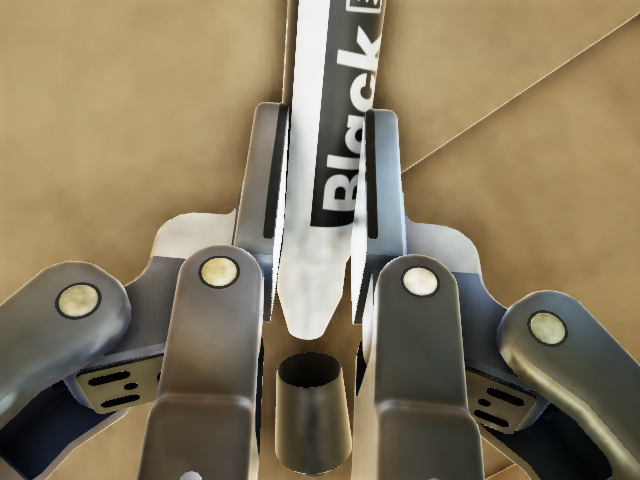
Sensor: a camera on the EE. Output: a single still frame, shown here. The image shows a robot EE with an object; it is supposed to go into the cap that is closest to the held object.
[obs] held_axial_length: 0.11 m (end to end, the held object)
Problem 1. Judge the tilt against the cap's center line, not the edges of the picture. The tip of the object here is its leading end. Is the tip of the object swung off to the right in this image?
No.

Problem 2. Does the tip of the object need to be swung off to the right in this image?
Yes.

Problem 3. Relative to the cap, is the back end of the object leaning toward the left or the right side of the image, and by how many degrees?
Toward the right side, 7 degrees
